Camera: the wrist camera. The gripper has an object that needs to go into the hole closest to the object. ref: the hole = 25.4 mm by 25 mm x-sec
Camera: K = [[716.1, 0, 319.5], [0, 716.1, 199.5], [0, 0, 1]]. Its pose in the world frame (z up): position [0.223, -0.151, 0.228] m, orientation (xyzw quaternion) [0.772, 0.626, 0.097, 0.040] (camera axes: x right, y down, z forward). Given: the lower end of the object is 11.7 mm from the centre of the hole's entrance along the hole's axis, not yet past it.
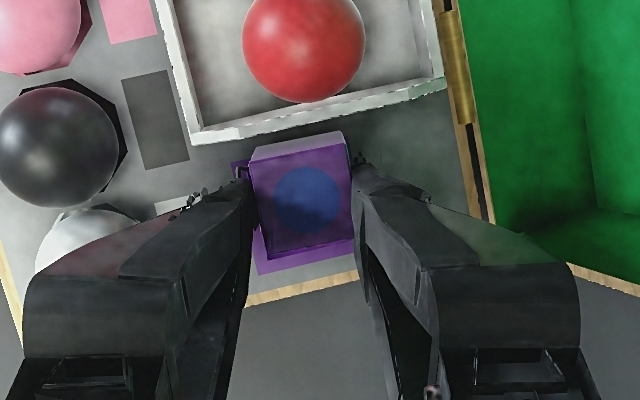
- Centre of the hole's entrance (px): (302,206)
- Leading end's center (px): (306,181)
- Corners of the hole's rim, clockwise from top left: (246,171), (339,152), (356,240), (265,260)
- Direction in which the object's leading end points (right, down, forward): [-0.02, -0.22, 0.97]
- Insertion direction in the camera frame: [-0.10, -0.18, 0.98]
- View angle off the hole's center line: 12 degrees
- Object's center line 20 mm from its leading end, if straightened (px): (313,195)
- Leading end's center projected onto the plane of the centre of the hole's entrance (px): (303,174)
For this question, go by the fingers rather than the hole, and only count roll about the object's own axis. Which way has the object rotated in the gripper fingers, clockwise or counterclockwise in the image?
Counterclockwise
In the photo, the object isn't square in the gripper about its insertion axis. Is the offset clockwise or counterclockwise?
Counterclockwise
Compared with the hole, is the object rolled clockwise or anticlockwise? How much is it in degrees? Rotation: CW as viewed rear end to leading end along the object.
0 degrees
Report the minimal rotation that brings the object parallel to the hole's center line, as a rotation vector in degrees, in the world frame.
[-5, -1, 0]
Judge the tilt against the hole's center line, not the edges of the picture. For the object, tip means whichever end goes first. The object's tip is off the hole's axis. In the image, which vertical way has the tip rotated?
Up
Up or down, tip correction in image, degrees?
Down 2°
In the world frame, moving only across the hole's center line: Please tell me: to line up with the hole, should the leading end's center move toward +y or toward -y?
-y
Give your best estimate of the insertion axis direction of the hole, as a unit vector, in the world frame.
[0.00, 0.00, -1.00]
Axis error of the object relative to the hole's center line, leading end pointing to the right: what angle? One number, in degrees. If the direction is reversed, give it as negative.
5
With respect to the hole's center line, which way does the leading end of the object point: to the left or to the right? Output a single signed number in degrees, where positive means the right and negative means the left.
5
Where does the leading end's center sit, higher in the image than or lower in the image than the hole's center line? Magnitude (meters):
Higher, 0.0089 m
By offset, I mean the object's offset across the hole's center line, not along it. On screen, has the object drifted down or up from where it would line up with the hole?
Up
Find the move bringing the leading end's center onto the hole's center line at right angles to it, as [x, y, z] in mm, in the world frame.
[8.7, -2.0, 0.0]
